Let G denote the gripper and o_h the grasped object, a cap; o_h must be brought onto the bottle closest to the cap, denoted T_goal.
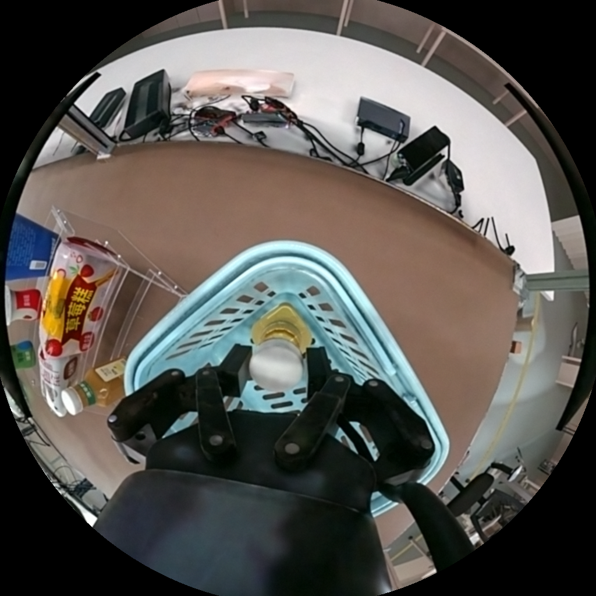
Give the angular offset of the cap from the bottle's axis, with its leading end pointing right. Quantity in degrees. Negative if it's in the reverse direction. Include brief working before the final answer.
Leading end at (278,360)
10 mm back along its center line: (276,366)
If it were straight, that would be at (277,364)
The difference has a component of 0.4 px left
At about 1.38 px/mm, that's 0.4 / 1.38 = 0.3 mm
Its back end leans asin(0.3 / 10) = 2° that way, so its leading end points right
Final answer: 2
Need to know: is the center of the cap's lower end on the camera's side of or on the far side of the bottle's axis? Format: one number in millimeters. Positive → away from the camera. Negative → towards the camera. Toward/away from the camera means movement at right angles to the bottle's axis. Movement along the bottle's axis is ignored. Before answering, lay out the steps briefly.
Leading end at (278,360), bottle at (279,351)
Gap along the axis ≈ 6.3 mm
Pushed straight on, it lands at (278,358)
Its miss has a component of 6.7 px away from the camera
Scale that way ≈ 1.19 px/mm
Offset = 6.7 / 1.19 = 5.6 mm
Final answer: 5.6
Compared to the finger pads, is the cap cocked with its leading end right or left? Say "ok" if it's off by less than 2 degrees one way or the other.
ok
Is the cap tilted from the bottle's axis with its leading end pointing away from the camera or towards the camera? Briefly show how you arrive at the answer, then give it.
If it were straight, the cap would be seen about 17° from end-on
It's seen about 27° from end-on
Its back end leans 27 - 17 = 10° away from the camera, so its leading end points towards the camera
Final answer: Towards
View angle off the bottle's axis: 15 degrees
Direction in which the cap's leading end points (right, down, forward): [0.00, -0.16, 0.99]
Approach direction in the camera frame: [-0.05, 0.00, 1.00]
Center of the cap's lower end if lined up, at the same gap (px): (278,353)
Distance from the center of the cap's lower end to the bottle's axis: 5.6 mm
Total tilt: 10 degrees
